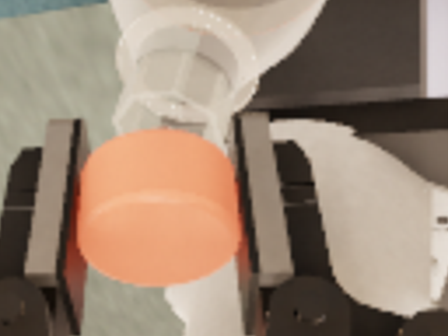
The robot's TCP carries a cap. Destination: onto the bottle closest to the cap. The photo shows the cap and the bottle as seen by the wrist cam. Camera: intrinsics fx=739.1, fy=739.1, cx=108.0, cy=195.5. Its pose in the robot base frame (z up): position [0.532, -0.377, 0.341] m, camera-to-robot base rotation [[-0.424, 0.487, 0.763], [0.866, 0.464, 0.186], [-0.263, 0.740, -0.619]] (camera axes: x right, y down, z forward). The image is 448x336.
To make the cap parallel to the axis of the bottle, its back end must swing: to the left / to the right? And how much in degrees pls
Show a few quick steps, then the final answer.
Leading end at (157, 176)
10 mm back along its center line: (158, 218)
If it were straight, that would be at (145, 215)
The difference has a component of 13.0 px to the right
At about 5.42 px/mm, that's 13.0 / 5.42 = 2.4 mm
Its back end leans asin(2.4 / 10) = 14° that way, so its leading end points to the left
Answer: Left, 14°
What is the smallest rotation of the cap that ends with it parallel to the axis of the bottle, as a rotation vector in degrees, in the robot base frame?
[13, 4, 0]
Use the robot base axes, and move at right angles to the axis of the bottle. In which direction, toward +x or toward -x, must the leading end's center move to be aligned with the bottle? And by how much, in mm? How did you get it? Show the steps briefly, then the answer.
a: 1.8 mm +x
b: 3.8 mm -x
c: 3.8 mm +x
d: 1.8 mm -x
Move to the right ≈ -0.7 mm, along [-0.30, 0.95, 0.00]
Move further from the camera ≈ 3.8 mm, along [0.95, 0.30, 0.00]
x: -0.7 × -0.3 + 3.8 × 0.95 = 3.8 mm
Answer: c
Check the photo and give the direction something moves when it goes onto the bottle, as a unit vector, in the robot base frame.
[0.00, 0.00, -1.00]
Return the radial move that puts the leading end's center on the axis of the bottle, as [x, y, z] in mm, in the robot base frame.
[3.8, 0.4, 0.0]
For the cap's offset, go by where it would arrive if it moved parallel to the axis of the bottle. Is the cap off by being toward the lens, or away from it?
Toward the lens, 3.8 mm.
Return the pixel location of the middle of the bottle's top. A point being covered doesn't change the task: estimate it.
(167, 132)
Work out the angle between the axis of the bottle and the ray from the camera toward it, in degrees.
46°
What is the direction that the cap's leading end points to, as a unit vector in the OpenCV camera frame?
[0.03, -0.79, 0.61]
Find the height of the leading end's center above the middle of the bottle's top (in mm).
15.6 mm
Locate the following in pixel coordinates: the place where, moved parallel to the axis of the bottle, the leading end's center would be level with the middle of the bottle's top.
(174, 121)
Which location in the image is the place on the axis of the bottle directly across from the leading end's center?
(150, 187)
